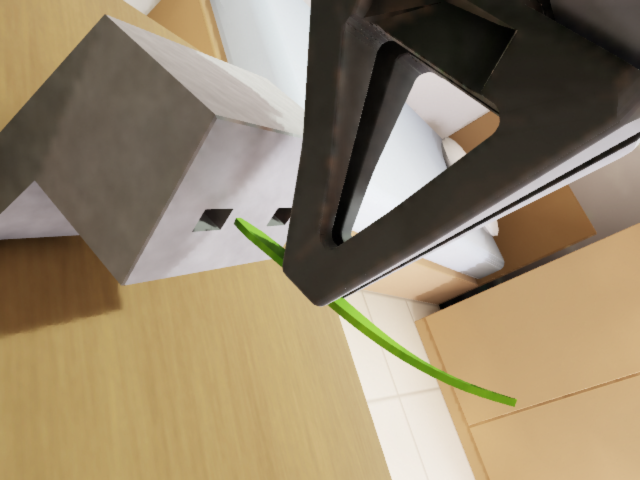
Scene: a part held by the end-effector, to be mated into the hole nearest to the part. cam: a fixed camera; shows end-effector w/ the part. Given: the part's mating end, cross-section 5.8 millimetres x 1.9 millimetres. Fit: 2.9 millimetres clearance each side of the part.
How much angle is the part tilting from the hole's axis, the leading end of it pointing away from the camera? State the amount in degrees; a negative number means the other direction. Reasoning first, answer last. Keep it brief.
If it were straight, the part would be seen about 63° from end-on
It's seen about 59° from end-on
Its tail end leans 63 - 59 = 4° towards the camera, so its leading end points away from the camera
=> +4

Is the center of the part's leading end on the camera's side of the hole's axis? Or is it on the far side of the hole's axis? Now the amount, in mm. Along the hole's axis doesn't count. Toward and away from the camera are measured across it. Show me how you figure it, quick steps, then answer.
Leading end at [237, 220], hole at [213, 220]
Gap along the axis ≈ 3.7 mm
Pushed straight in, it lands at [228, 212]
Its miss has a component of 5.1 px away from the camera
Scale that way ≈ 1.77 px/mm
Offset = 5.1 / 1.77 = 2.9 mm
=> Far side, 2.9 mm

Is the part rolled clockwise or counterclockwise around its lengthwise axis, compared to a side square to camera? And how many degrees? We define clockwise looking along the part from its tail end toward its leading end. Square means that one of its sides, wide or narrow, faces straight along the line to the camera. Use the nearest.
Counterclockwise, 27°
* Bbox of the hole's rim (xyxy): [191, 208, 233, 231]
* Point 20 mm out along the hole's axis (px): [260, 268]
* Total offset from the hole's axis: 5.4 mm
